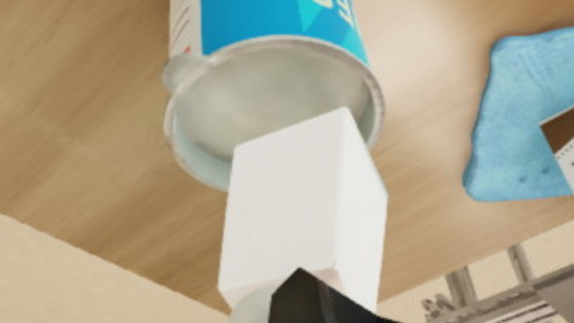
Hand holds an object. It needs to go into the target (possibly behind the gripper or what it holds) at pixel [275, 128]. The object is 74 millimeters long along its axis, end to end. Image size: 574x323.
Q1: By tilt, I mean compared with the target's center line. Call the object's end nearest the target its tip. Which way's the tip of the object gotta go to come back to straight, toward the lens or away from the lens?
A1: Toward

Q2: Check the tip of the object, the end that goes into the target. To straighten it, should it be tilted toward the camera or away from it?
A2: Toward the camera

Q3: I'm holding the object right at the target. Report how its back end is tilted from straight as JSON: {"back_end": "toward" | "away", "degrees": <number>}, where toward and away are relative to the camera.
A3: {"back_end": "toward", "degrees": 17}

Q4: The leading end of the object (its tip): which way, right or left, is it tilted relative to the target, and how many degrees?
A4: Right, 9°

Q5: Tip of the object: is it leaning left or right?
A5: Right.

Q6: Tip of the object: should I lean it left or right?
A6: Left.

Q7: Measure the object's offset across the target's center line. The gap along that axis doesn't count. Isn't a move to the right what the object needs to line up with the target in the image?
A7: No

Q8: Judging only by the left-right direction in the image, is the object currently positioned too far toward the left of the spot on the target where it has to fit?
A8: No

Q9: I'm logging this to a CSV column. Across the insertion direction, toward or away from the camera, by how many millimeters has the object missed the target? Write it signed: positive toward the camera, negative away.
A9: -3.6

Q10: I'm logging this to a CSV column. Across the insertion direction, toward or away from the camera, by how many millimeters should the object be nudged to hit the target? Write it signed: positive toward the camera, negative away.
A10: 3.6
